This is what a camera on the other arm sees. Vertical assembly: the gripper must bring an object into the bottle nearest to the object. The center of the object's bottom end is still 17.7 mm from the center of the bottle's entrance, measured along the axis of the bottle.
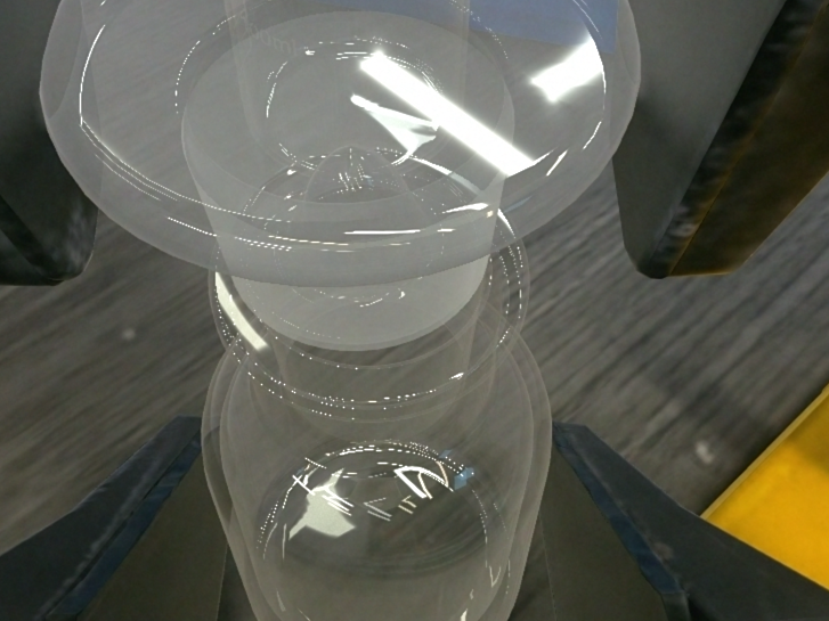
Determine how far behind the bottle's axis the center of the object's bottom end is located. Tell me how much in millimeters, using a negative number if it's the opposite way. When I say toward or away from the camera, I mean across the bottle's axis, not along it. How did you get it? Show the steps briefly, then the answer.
Lower end at [358, 242], bottle at [368, 265]
Gap along the axis ≈ 17.7 mm
Pushed straight in, it lands at [366, 358]
Its miss has a component of 92.9 px toward the viewer
Scale that way ≈ 8.25 px/mm
Offset = 92.9 / 8.25 = 11.3 mm
Final answer: -11.3
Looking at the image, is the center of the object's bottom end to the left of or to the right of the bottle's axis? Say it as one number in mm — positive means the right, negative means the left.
-0.8
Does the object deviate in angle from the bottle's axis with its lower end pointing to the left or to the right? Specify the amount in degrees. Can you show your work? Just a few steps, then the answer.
Lower end at [358, 242]
20 mm back along its center line: [342, 48]
If it were straight, that would be at [347, 51]
The difference has a component of 4.1 px to the left
At about 15.2 px/mm, that's 4.1 / 15.2 = 0.3 mm
Its tail end leans asin(0.3 / 20) = 1° that way, so its lower end points to the right
Final answer: Right, 1 degree
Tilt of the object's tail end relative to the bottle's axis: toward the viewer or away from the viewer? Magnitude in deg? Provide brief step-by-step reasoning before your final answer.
Lower end at [358, 242]
20 mm back along its center line: [342, 48]
If it were straight, that would be at [347, 51]
The difference has a component of 2.8 px away from the viewer
At about 10.1 px/mm, that's 2.8 / 10.1 = 0.3 mm
Its tail end leans asin(0.3 / 20) = 1° that way, so its lower end points toward the viewer
Final answer: Away, 1 degree
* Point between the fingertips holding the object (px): [350, 114]
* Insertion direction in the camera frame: [0.00, 0.59, 0.81]
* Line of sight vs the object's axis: 40 degrees
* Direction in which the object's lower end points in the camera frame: [0.01, 0.60, 0.80]
